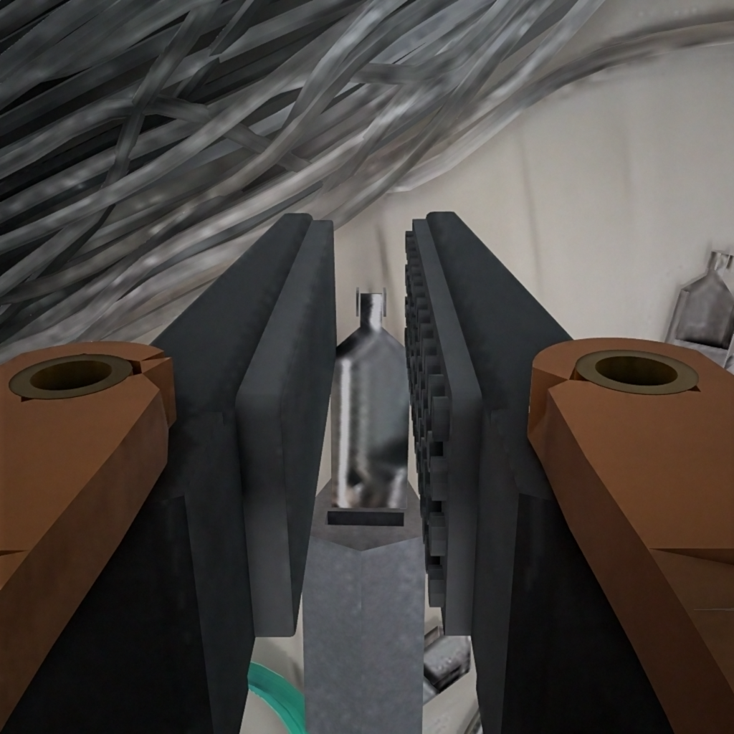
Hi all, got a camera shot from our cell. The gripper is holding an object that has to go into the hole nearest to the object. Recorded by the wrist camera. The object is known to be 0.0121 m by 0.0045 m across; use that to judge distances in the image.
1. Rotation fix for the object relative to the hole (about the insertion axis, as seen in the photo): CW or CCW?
CW

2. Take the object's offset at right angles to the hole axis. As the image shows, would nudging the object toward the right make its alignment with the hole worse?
Yes

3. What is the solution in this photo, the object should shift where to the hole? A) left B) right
A

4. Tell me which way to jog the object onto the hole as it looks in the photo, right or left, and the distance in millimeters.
Left, 1 millimeter

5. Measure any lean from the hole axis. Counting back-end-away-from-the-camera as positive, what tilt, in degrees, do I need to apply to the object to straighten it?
4 degrees

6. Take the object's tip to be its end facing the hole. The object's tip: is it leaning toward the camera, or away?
away

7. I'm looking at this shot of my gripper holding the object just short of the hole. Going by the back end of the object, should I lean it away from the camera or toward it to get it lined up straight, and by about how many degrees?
Away from the camera, 4°
